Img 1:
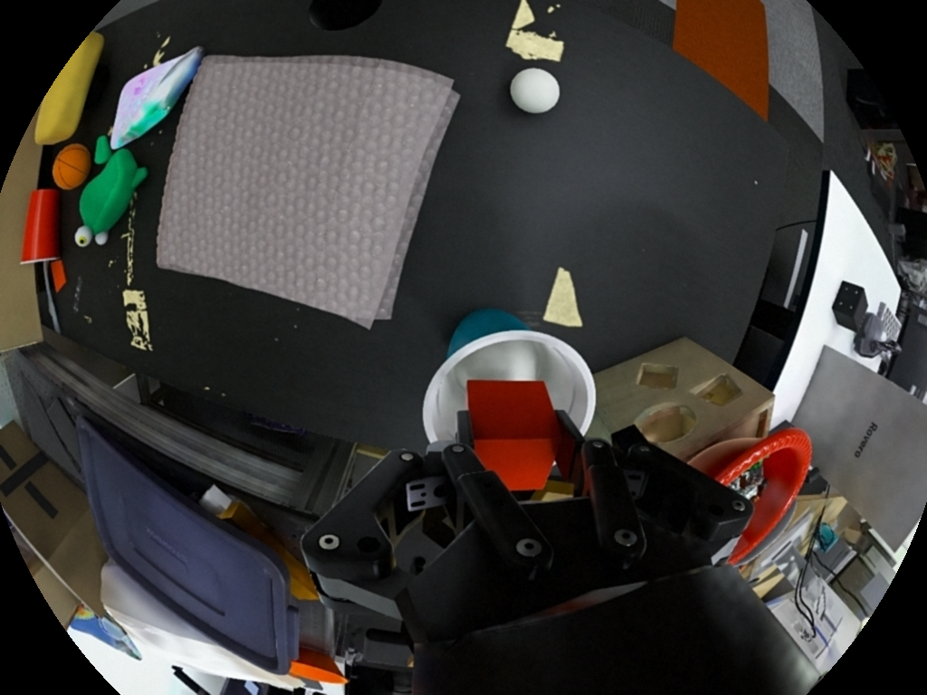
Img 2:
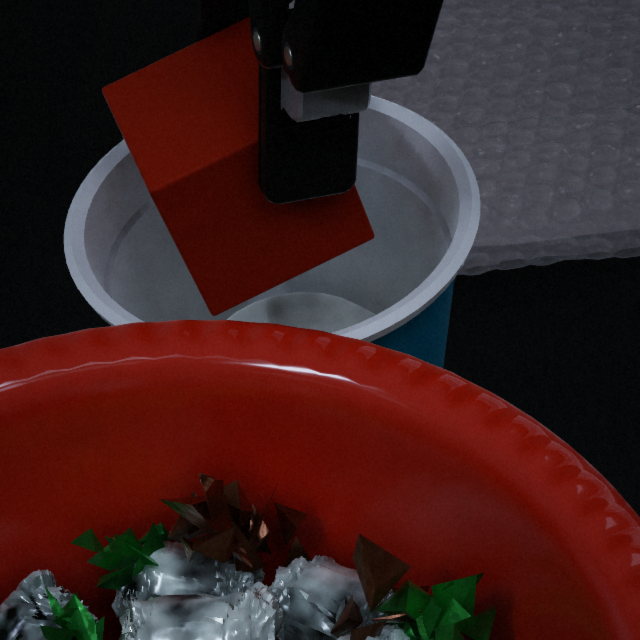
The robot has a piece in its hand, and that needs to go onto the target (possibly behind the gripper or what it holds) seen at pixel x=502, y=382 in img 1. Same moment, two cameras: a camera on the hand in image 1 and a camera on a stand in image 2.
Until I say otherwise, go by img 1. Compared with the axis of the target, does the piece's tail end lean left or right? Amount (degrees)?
4.7 degrees left

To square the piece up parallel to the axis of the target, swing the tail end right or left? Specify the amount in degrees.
4.7 degrees right
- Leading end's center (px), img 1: (501, 408)
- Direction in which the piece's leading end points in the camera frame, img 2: [0.29, 0.65, 0.71]
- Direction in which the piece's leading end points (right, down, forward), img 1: [-0.03, -0.55, 0.84]
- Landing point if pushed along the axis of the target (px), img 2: (279, 316)
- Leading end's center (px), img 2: (266, 225)
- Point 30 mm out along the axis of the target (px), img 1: (510, 405)
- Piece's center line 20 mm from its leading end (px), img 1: (505, 433)

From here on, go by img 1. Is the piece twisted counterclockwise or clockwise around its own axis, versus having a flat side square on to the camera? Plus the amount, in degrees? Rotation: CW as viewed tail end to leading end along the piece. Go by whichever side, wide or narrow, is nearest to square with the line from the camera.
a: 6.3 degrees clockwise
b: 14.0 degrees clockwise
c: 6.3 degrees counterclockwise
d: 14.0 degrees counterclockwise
b

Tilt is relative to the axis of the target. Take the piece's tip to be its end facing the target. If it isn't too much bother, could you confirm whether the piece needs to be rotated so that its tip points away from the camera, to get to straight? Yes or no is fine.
Yes

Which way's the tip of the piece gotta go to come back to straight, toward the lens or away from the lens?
Away
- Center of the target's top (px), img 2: (291, 327)

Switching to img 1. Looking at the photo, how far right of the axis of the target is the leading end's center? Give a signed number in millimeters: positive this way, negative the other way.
-6

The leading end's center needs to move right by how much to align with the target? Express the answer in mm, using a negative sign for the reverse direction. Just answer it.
+6
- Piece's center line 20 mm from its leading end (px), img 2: (240, 168)
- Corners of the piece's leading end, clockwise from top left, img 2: (163, 212), (316, 138), (376, 239), (213, 318)
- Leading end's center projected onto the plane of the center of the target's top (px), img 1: (494, 384)
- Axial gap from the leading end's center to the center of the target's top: 31 mm

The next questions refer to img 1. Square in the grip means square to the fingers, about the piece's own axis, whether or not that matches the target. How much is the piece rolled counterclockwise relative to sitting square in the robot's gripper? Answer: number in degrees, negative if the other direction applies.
-0.7
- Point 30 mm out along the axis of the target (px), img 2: (279, 241)

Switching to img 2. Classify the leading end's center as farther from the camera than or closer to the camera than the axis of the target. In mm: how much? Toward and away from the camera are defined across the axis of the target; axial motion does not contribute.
5 mm farther
